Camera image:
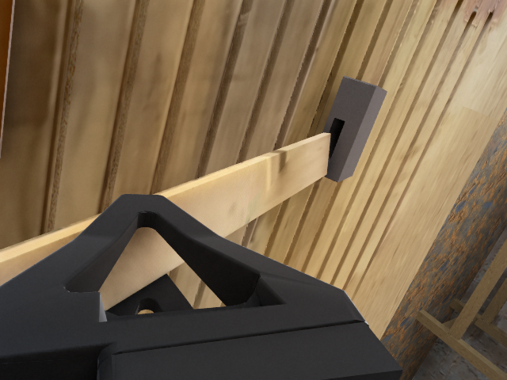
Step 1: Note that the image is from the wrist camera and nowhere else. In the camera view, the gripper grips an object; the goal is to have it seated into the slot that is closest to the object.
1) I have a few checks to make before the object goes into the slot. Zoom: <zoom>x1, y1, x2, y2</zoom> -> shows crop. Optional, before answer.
<zoom>250, 90, 380, 220</zoom>
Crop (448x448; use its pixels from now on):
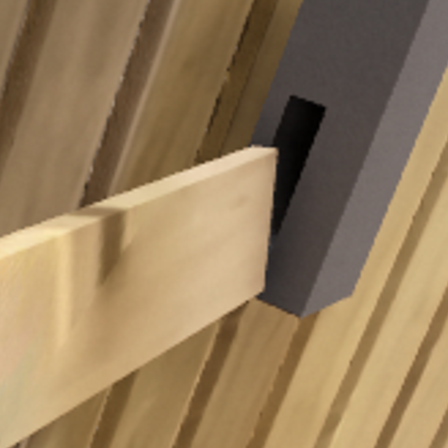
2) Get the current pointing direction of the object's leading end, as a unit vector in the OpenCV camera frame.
[0.55, -0.27, 0.79]
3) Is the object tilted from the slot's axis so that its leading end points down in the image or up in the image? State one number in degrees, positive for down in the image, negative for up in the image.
-7
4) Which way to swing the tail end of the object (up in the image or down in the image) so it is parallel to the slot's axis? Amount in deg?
7° up
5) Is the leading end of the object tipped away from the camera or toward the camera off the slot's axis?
Toward
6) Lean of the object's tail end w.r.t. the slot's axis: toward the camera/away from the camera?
Away
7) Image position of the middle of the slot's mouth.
(280, 175)
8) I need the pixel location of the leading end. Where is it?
(258, 219)
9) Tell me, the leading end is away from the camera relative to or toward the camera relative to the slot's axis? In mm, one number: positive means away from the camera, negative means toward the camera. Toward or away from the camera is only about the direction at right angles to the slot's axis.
+4.5
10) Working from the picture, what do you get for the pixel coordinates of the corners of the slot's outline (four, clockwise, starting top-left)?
(290, 94), (327, 107), (270, 254), (235, 239)
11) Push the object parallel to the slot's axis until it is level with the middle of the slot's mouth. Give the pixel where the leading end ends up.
(264, 218)
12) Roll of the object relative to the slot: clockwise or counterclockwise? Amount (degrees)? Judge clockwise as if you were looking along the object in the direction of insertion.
14° counterclockwise
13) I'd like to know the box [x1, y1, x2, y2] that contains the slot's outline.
[235, 94, 327, 254]
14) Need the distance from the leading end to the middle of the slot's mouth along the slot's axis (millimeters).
3.9
